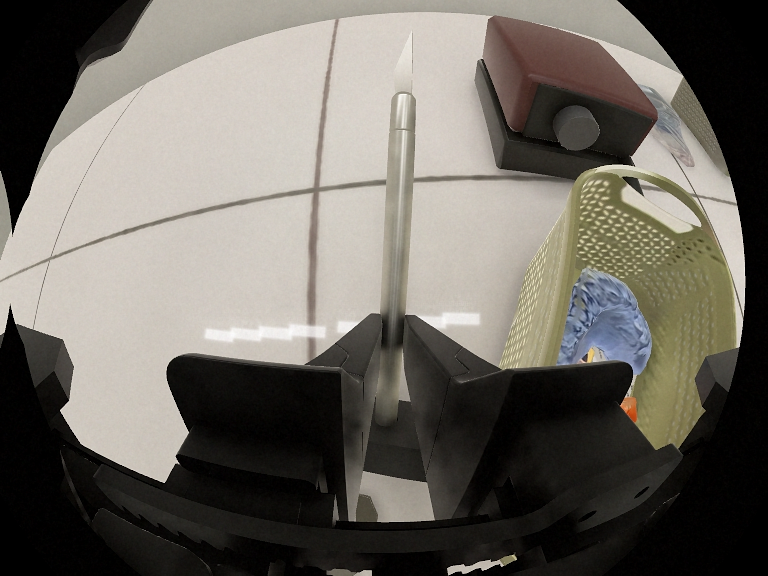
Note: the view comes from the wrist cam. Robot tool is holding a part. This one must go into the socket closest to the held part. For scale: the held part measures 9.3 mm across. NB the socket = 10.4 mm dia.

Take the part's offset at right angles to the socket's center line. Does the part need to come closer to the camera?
No.
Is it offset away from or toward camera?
Toward
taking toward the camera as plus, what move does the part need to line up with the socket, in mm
-2.8 mm
